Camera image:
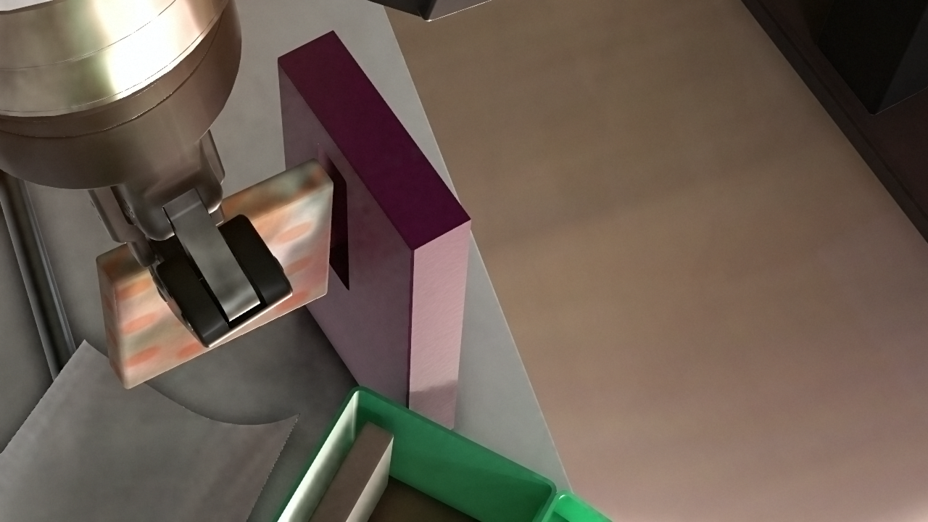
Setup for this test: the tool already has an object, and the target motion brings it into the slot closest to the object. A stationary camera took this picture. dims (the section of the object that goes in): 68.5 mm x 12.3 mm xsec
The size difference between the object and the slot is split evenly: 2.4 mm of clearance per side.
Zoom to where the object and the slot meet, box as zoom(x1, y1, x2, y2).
zoom(70, 20, 400, 350)
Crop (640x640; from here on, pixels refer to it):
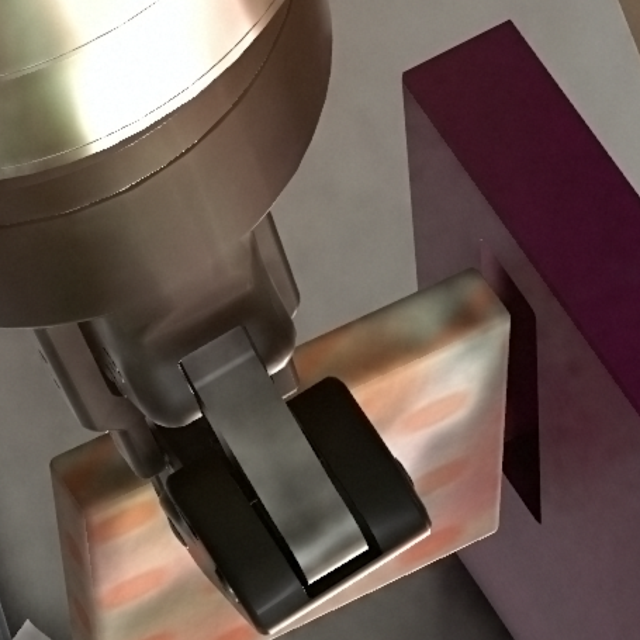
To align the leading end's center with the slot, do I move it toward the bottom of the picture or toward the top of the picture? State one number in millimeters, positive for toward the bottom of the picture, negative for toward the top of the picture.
-0.2
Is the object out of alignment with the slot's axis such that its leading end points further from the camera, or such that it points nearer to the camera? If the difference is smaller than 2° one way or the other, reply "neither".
Further
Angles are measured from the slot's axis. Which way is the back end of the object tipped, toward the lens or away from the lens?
Toward the lens
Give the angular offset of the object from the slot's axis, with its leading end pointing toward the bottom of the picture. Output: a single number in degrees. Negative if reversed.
+1
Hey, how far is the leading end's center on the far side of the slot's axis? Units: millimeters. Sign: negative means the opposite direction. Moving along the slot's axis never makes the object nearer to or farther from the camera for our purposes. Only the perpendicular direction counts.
-0.1
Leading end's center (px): [488, 401]
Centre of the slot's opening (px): [512, 388]
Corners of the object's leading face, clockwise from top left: [475, 260], [514, 315], [501, 531], [465, 480]
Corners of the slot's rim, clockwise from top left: [480, 234], [536, 313], [541, 528], [490, 454]
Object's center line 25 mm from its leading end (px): [358, 467]
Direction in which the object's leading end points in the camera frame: [0.83, -0.43, 0.35]
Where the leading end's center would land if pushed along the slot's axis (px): [512, 389]
